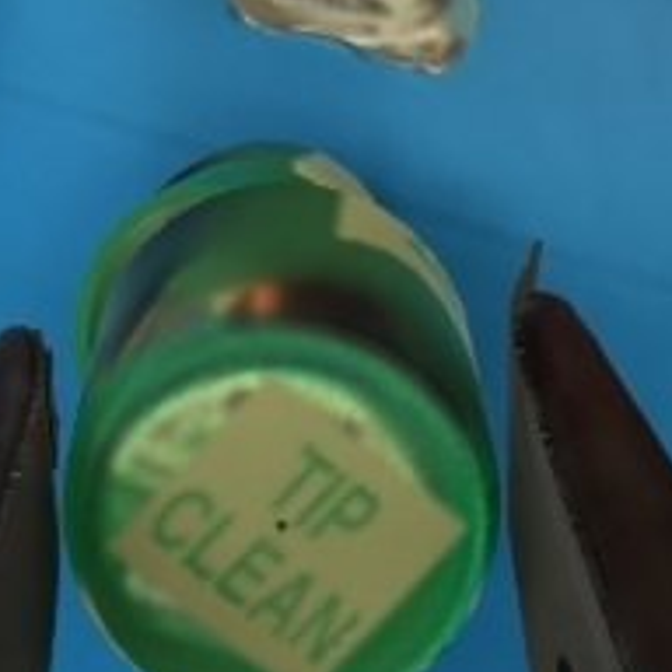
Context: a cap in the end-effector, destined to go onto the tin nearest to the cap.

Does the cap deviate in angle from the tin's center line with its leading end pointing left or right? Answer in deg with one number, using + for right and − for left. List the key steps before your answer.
Leading end at (283, 369)
10 mm back along its center line: (282, 454)
If it were straight, that would be at (247, 413)
The difference has a component of 32.7 px right
At about 13.55 px/mm, that's 32.7 / 13.55 = 2.4 mm
Its rear end leans asin(2.4 / 10) = 14° that way, so its leading end points left
So: -14
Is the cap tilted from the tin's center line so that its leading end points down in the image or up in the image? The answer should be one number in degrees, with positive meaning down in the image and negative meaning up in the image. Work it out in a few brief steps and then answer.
Leading end at (283, 369)
10 mm back along its center line: (282, 454)
If it were straight, that would be at (247, 413)
The difference has a component of 41.2 px down in the image
At about 15.81 px/mm, that's 41.2 / 15.81 = 2.6 mm
Its rear end leans asin(2.6 / 10) = 15° that way, so its leading end points up in the image
So: -15
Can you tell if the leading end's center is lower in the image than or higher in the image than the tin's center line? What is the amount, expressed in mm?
2.4 mm higher
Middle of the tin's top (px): (207, 340)
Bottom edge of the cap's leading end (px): (283, 557)
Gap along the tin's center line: 14.3 mm
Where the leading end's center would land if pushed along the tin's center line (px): (324, 319)
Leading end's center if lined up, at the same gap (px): (152, 392)
